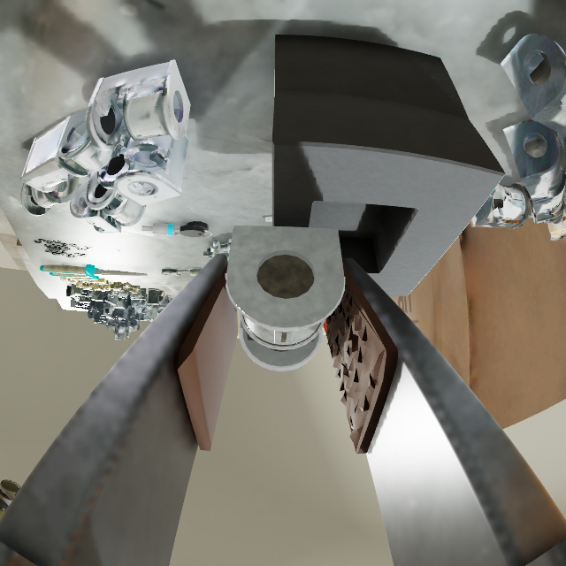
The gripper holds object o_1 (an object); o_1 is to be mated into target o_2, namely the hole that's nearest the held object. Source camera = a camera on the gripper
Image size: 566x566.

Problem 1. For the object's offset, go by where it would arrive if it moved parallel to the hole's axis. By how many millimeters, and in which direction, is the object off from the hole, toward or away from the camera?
3.9 mm toward the camera
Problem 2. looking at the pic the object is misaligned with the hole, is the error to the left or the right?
to the left
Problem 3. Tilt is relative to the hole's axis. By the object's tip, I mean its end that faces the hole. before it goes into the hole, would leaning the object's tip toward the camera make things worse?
no
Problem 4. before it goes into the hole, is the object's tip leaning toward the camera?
no
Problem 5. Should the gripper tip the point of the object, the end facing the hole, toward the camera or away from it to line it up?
Toward the camera
